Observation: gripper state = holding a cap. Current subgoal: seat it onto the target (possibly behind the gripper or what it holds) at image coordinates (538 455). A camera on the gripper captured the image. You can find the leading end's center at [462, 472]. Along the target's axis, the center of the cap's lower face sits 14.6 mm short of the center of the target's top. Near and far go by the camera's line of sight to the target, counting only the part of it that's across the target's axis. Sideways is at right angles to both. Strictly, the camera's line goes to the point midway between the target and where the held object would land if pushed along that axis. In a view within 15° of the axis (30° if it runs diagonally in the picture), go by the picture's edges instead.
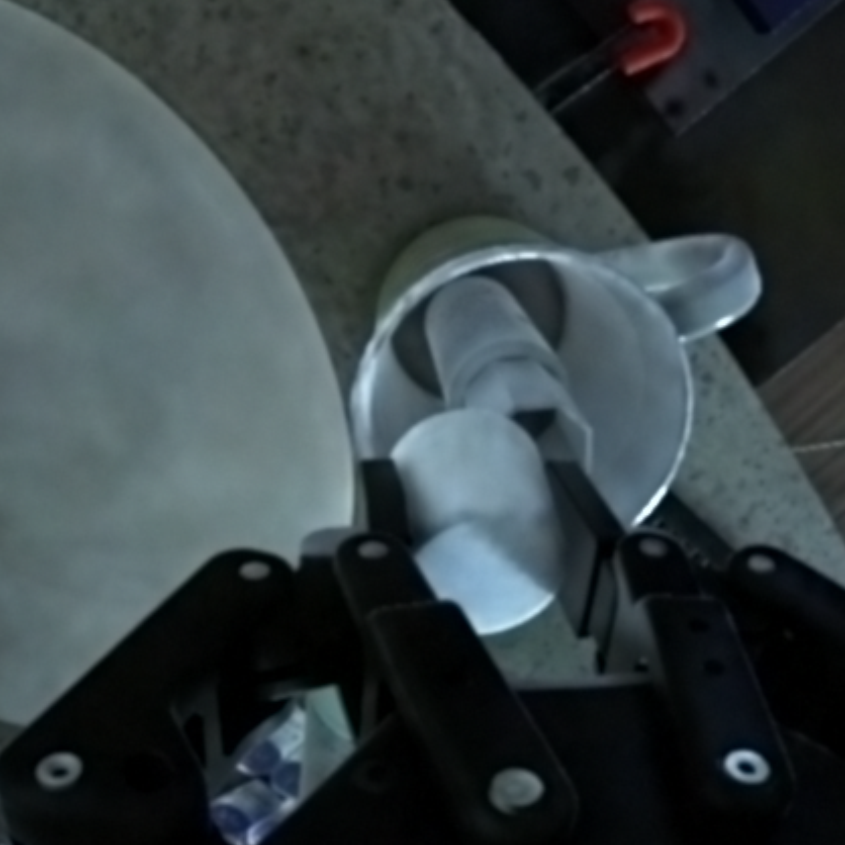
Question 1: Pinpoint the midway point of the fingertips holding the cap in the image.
[464, 499]

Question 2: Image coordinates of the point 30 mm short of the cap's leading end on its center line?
[481, 563]

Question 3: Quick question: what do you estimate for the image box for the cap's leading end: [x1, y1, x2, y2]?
[385, 406, 537, 531]

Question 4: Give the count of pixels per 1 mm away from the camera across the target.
3.7

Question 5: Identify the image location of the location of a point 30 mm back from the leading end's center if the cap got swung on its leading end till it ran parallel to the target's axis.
[482, 542]

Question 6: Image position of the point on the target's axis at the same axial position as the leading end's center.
[551, 482]

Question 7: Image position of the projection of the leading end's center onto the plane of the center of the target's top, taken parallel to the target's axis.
[454, 445]

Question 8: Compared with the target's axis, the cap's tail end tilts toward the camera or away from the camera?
Away

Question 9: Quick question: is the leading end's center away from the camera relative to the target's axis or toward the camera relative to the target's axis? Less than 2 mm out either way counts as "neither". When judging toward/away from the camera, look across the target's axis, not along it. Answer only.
Toward

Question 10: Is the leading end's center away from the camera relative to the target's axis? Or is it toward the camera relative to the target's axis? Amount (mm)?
Toward, 11 mm

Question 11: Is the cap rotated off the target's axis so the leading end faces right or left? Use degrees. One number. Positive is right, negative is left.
+3
